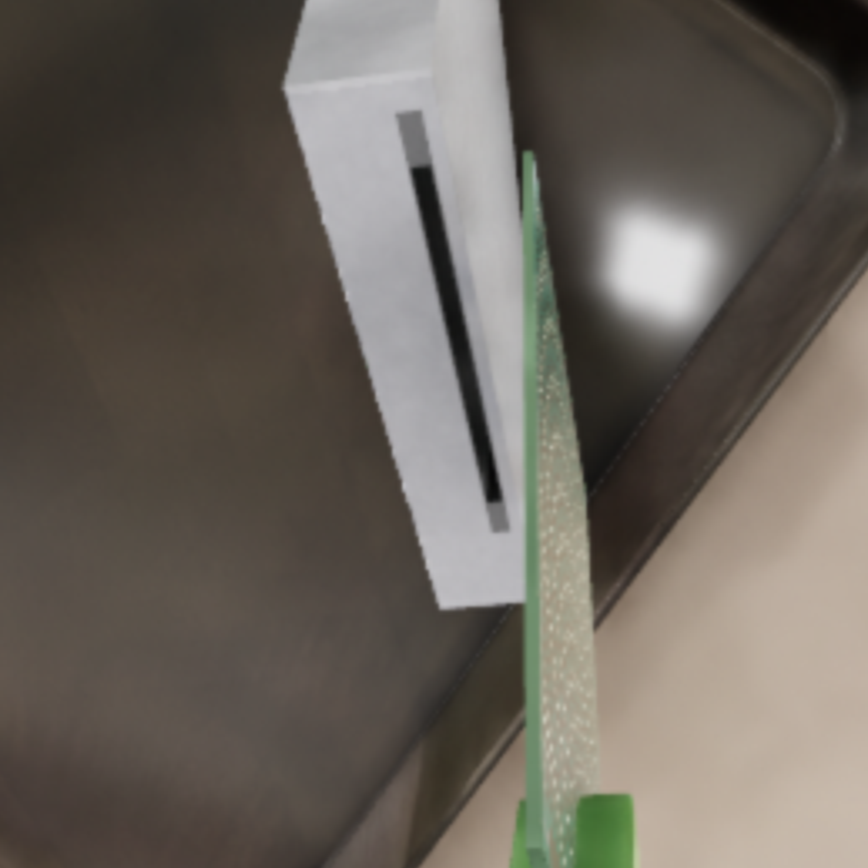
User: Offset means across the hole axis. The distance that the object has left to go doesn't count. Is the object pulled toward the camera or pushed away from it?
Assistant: pulled

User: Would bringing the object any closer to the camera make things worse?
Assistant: Yes

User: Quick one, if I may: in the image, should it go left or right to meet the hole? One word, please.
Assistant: left

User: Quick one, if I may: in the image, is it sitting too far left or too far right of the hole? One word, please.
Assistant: right
